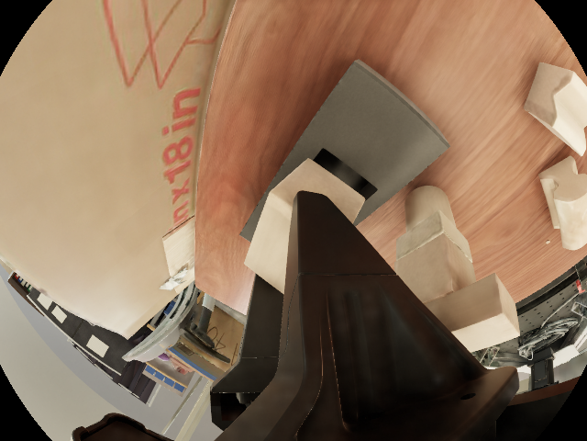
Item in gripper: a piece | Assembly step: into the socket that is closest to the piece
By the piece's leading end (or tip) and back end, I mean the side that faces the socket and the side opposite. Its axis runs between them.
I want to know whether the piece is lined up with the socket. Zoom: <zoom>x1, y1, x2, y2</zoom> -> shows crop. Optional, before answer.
<zoom>240, 100, 440, 300</zoom>
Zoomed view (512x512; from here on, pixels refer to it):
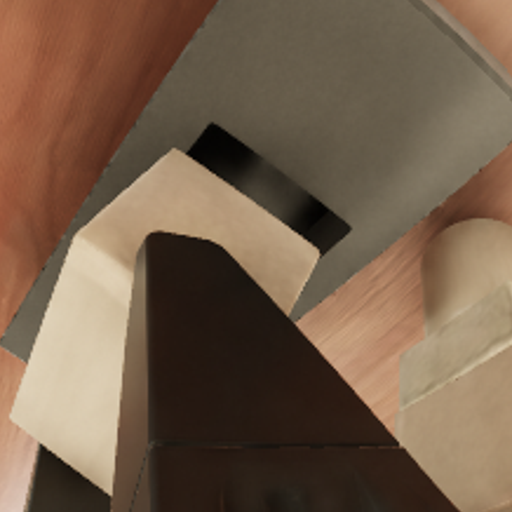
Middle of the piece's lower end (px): [178, 301]
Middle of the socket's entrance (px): [190, 275]
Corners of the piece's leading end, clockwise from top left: [175, 144], [323, 250], [179, 408], [81, 335]
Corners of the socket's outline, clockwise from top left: [211, 120], [353, 228], [174, 380], [67, 311]
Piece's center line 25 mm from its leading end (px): [111, 387]
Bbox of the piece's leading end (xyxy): [81, 144, 323, 408]
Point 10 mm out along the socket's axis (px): [177, 307]
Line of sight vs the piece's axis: 48°
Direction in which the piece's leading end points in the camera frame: [0.50, -0.59, 0.63]
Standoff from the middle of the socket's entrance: 8.4 mm
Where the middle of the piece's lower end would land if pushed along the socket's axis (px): [189, 275]
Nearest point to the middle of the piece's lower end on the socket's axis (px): [179, 301]
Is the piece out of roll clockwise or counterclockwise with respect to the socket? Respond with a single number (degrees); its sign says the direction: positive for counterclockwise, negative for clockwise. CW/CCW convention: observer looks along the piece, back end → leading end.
+8
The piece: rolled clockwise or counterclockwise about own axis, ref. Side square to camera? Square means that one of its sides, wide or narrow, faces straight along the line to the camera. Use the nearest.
Counterclockwise
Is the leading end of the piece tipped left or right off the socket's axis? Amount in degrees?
Right, 11°
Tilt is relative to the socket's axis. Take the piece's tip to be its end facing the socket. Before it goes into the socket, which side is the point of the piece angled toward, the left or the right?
It's angled toward the right.
